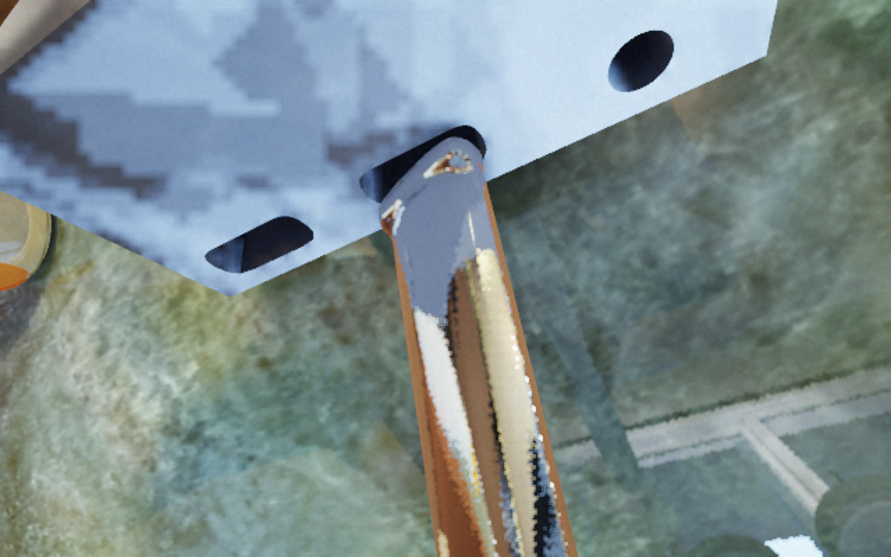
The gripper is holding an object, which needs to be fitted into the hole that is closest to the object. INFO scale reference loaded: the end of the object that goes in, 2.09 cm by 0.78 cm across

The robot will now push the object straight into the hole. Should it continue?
No. Turn the object 22 degrees clockwise, as seen from its rear end. Then slide it straight in.

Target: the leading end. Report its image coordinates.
(425, 175)

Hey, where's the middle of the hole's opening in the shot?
(422, 168)

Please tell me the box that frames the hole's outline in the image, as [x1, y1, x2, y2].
[360, 125, 486, 204]

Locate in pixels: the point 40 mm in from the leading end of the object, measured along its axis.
(469, 419)

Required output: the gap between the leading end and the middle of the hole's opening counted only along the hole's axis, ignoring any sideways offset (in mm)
1.9 mm

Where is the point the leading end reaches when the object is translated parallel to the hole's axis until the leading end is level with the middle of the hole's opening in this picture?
(423, 167)

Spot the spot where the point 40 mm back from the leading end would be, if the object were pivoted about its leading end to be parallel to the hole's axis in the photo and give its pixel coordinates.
(470, 420)
